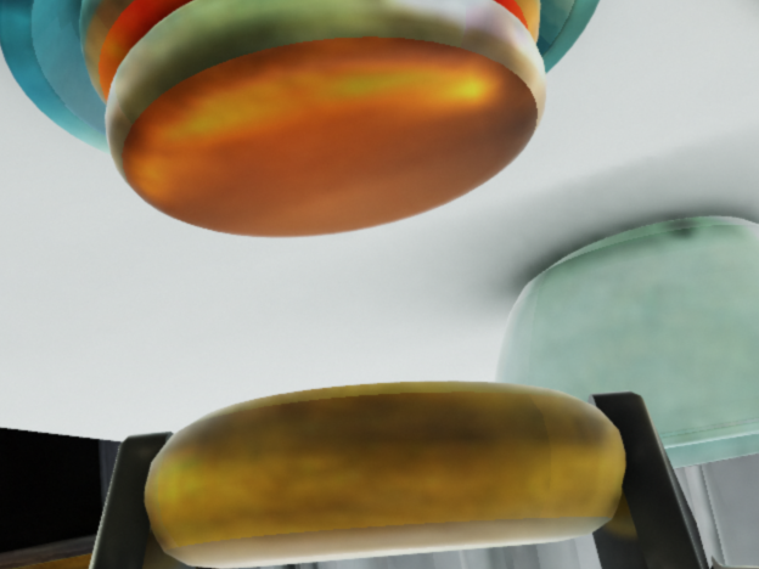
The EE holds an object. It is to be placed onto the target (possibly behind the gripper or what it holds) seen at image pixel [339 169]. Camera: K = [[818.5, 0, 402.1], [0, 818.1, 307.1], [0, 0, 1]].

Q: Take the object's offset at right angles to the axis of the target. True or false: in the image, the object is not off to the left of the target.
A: True
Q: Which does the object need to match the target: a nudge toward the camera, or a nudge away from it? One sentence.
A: It needs a nudge away from the camera.
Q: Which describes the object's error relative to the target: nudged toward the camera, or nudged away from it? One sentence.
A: It's nudged toward the camera.
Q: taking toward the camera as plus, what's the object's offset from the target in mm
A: +1.6 mm
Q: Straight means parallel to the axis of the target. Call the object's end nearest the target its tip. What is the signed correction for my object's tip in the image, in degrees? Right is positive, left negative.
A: -5°
